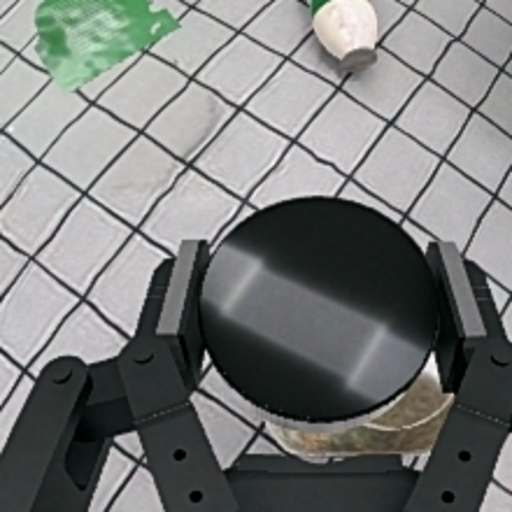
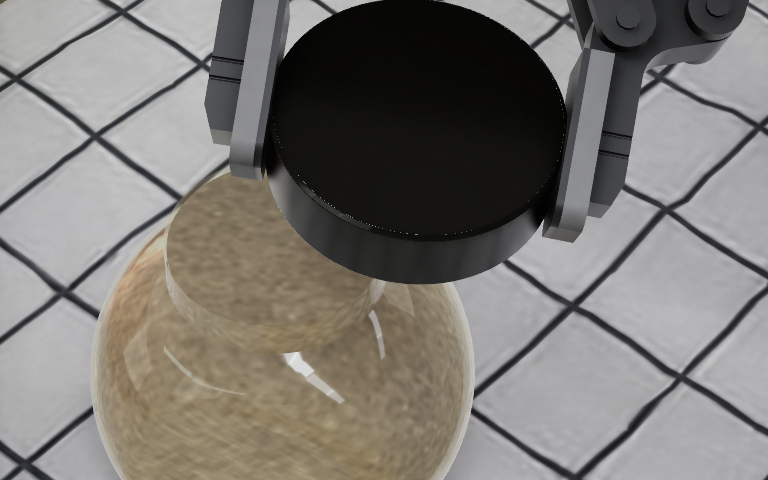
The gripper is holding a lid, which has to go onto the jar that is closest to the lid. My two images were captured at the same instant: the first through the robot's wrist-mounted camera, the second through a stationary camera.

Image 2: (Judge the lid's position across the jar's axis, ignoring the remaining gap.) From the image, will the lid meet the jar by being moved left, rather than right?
Yes

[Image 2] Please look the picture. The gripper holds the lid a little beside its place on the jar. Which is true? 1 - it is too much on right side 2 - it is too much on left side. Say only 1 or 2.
1

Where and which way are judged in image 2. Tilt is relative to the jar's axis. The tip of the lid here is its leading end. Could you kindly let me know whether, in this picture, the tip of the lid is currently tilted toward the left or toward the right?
The tip is tilted toward the left.

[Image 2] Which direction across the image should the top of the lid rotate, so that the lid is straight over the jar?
Left

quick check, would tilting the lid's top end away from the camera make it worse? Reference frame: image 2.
no

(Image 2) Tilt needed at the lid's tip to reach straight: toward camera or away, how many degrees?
Toward, 9°

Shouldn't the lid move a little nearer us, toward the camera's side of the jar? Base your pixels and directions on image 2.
No
